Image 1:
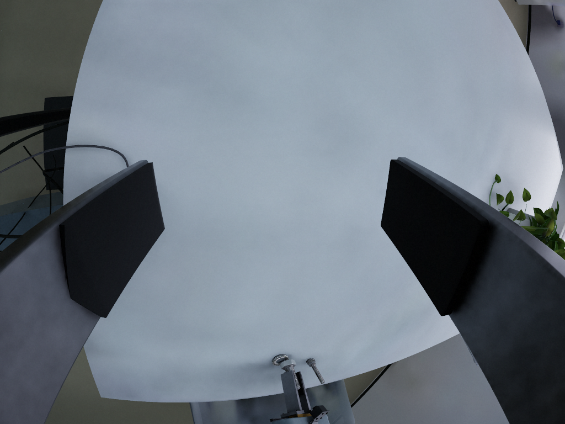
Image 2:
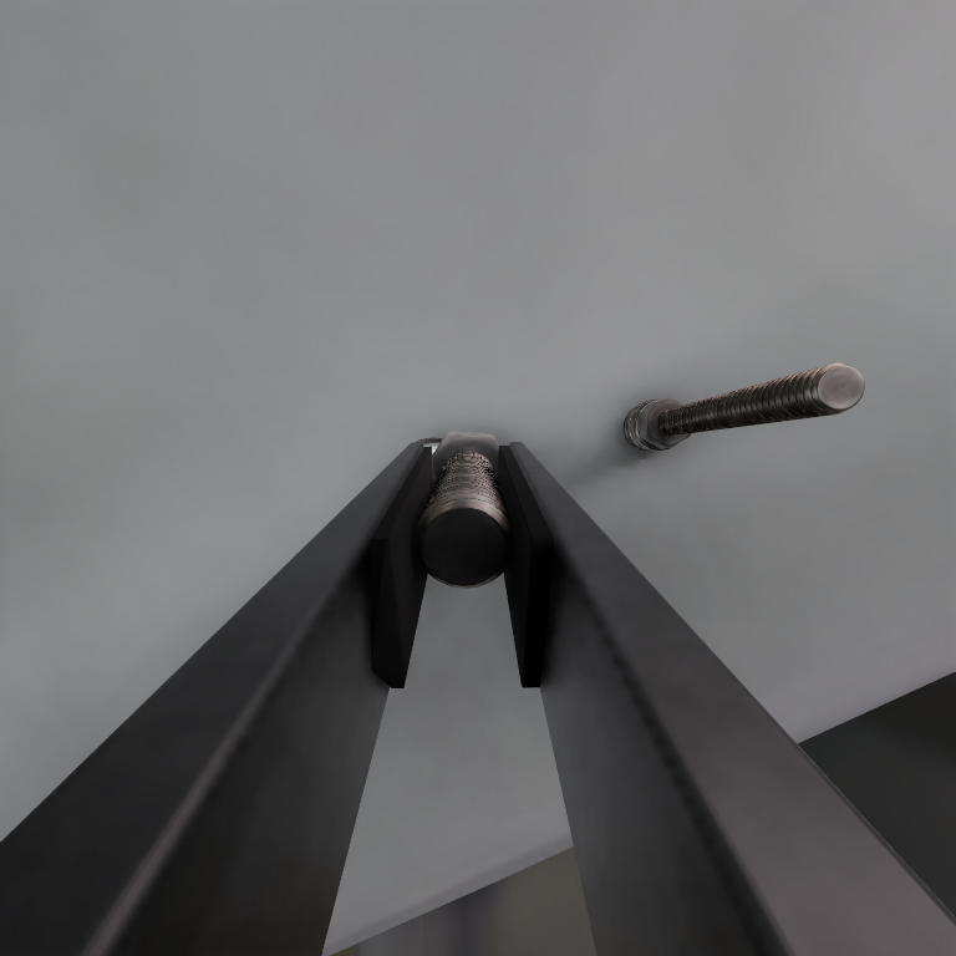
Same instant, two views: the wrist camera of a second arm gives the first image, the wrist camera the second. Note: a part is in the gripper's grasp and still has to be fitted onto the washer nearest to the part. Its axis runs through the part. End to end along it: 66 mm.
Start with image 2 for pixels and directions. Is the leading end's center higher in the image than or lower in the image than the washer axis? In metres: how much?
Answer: 0.0051 m higher

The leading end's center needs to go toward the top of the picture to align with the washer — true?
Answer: No

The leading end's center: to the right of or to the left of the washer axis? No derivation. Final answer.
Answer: Right

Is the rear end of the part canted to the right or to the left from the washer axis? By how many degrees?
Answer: 4° right

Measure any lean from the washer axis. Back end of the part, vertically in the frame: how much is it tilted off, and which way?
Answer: 10°, down

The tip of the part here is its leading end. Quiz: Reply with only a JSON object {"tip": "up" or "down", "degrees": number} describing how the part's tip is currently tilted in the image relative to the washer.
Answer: {"tip": "up", "degrees": 10}

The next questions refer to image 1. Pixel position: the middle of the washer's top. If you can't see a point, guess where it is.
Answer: (280, 361)

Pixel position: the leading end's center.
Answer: (287, 362)

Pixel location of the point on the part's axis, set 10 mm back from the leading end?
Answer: (288, 366)

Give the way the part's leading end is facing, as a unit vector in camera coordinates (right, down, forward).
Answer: [-0.27, -0.56, 0.79]

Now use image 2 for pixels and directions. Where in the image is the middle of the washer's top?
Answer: (433, 482)

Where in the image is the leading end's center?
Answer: (468, 470)

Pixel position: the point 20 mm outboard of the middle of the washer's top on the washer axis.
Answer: (421, 486)

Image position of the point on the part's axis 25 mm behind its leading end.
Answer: (467, 487)

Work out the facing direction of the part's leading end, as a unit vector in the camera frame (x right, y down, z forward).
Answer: [-0.02, -0.24, 0.97]

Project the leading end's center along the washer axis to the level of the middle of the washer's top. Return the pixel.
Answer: (469, 469)

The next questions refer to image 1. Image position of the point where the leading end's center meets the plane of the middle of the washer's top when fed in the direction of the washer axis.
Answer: (286, 361)

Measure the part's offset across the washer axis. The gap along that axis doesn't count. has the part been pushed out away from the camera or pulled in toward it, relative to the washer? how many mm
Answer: pushed out away from the camera, 10.4 mm

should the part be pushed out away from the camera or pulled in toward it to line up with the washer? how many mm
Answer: pulled in toward the camera, 10.4 mm
